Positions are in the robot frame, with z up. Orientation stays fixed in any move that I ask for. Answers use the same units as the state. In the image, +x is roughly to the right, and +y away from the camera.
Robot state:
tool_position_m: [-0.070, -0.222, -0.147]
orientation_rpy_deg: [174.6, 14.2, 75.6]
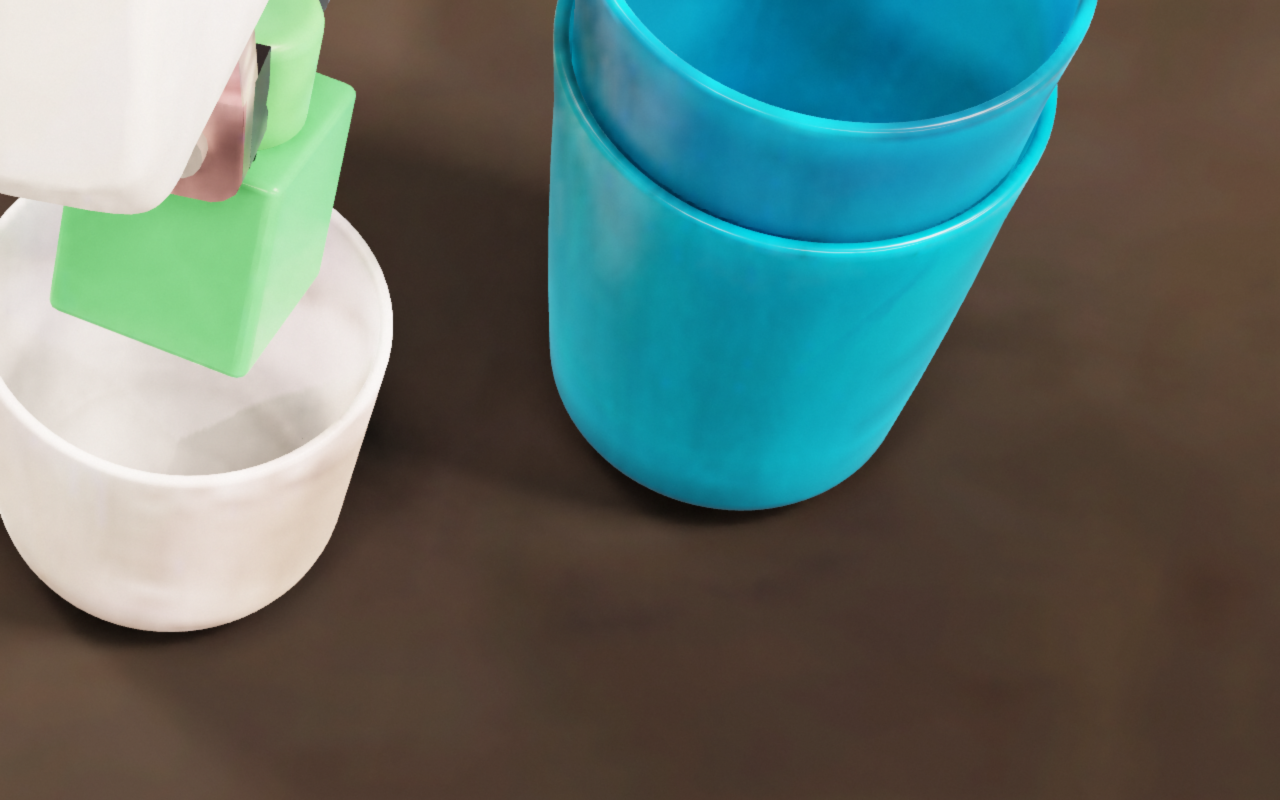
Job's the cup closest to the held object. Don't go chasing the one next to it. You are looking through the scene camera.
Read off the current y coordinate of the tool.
-0.222 m
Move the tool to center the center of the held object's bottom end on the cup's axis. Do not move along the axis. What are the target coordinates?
[-0.070, -0.222, -0.147]
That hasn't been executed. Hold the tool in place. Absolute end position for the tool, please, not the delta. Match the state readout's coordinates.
[-0.070, -0.222, -0.147]
